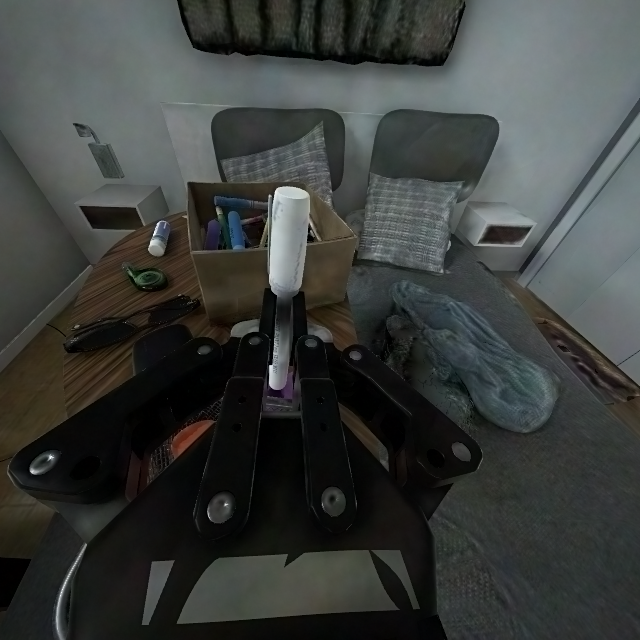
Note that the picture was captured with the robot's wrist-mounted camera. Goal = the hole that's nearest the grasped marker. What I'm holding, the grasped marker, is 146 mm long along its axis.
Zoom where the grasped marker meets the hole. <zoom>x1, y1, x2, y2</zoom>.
<zoom>220, 320, 320, 420</zoom>
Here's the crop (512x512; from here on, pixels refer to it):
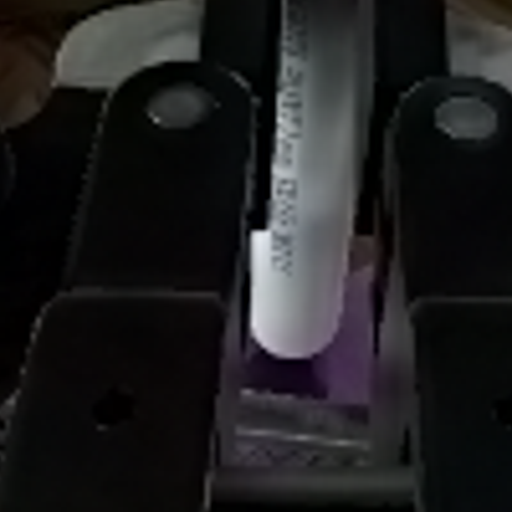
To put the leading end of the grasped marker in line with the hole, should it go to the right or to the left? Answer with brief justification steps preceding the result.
Bottom at (295, 322), hole at (286, 380)
Gap along the axis ≈ 16.5 mm
Pushed straight in, it lands at (296, 376)
Its miss has a component of 9.8 px to the right
Scale that way ≈ 6.14 px/mm
Offset = 9.8 / 6.14 = 1.6 mm
Answer: left
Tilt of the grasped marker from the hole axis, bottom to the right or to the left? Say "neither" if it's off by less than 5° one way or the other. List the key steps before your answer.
Bottom at (295, 322)
50 mm back along its center line: (311, 116)
If it were straight, that would be at (289, 113)
The difference has a component of 21.4 px to the right
At about 7.76 px/mm, that's 21.4 / 7.76 = 2.8 mm
Its rear end leans asin(2.8 / 50) = 3° that way, so its bottom points to the left
Answer: neither
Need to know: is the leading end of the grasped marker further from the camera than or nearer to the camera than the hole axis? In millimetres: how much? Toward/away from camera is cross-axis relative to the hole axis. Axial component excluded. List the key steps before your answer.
Bottom at (295, 322), hole at (286, 380)
Gap along the axis ≈ 16.5 mm
Pushed straight in, it lands at (296, 376)
Its miss has a component of 2.7 px further from the camera
Scale that way ≈ 5.44 px/mm
Offset = 2.7 / 5.44 = 0.5 mm
Answer: further, 0.5 mm
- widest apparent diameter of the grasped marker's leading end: 89 px
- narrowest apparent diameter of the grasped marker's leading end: 76 px
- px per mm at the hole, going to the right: 6.2
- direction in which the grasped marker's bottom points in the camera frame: [-0.16, 0.71, 0.69]
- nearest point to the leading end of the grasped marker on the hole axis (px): (284, 325)
